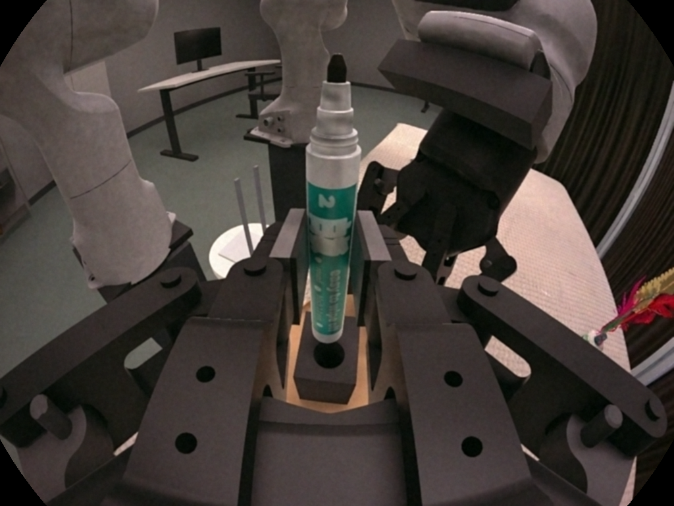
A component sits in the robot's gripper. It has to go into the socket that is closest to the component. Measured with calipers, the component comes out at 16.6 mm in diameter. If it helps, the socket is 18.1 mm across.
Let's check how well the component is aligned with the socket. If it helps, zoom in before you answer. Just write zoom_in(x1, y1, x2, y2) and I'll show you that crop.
zoom_in(270, 250, 410, 390)
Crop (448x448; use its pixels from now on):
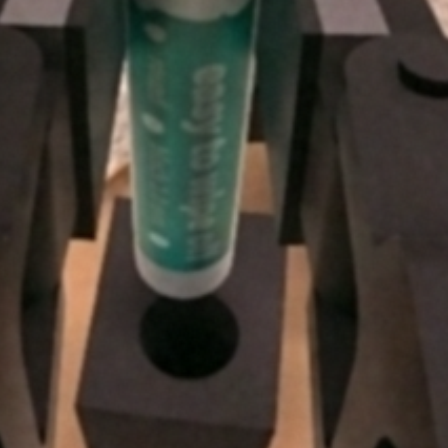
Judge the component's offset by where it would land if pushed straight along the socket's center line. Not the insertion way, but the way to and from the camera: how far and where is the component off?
9 mm too far from the camera
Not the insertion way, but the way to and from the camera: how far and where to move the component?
9 mm closer to the camera
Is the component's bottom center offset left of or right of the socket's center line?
left
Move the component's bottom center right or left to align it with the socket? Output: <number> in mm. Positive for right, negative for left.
2
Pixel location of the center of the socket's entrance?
(189, 333)
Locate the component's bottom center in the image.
(183, 256)
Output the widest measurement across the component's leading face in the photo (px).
96 px
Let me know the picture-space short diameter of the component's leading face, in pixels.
82 px
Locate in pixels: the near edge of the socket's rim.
(186, 379)
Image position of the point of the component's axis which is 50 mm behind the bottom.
(189, 65)
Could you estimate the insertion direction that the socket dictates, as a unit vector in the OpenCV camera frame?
[-0.06, 0.70, 0.71]
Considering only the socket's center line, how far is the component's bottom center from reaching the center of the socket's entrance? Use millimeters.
12 mm
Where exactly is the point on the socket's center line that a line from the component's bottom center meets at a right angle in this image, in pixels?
(191, 305)
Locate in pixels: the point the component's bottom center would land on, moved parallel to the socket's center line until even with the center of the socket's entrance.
(182, 287)
